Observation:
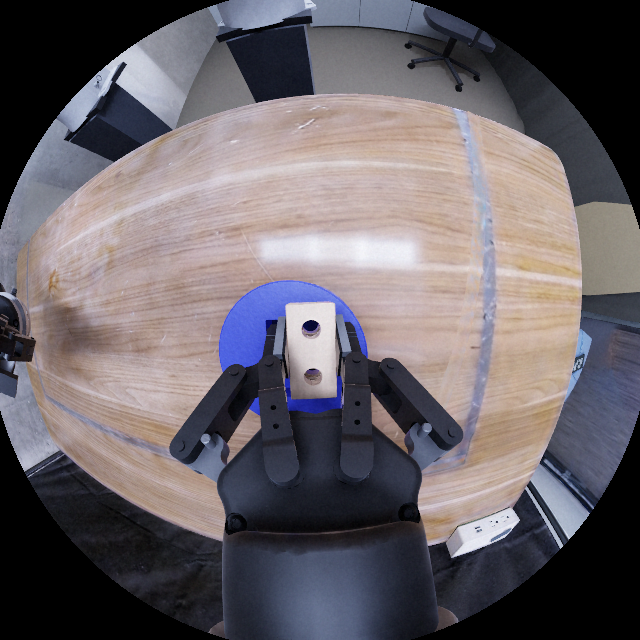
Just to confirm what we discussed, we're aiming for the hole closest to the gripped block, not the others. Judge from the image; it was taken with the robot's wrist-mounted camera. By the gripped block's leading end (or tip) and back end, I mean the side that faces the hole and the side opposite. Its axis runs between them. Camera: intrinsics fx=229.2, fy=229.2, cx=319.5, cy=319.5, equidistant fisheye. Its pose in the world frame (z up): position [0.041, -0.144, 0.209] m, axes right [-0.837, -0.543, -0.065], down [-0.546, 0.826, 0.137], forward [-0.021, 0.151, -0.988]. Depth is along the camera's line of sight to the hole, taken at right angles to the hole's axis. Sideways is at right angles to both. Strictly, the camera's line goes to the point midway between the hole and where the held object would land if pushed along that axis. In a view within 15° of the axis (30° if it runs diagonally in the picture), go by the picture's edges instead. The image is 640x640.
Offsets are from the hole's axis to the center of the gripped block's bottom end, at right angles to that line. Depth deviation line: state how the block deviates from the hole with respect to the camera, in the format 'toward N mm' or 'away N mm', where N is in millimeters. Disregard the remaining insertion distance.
toward 21.3 mm
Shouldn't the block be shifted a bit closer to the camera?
No
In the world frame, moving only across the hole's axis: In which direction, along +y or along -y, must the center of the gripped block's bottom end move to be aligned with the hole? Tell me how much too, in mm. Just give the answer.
+y, 21.9 mm
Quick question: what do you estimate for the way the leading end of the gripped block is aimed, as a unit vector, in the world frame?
[0.09, 0.09, -0.99]
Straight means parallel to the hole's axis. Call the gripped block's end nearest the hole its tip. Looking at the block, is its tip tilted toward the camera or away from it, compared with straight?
away
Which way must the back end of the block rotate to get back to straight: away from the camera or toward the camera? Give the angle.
Away from the camera, 5.0°
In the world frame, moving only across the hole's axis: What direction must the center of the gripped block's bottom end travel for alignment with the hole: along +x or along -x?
+x
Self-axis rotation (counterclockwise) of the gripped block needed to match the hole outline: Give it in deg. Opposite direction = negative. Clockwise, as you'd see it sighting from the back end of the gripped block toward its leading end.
0.5
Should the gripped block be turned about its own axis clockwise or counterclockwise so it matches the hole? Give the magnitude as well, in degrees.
counterclockwise, 0.5°
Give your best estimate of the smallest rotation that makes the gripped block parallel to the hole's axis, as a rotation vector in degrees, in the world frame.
[-5, 5, 0]
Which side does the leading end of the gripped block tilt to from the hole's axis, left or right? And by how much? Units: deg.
left, 5.5°
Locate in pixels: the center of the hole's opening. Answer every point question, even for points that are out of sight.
[288, 360]
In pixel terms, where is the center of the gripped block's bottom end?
[311, 343]
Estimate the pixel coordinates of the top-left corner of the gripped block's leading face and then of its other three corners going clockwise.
[289, 302], [329, 301], [331, 381], [293, 382]
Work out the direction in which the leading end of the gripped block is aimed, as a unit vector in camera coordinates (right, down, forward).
[-0.06, -0.11, 0.99]
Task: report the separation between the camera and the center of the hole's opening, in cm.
17.9 cm
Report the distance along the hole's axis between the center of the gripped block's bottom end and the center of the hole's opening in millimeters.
3.6 mm
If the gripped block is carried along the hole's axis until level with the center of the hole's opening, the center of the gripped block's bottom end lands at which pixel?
[311, 342]
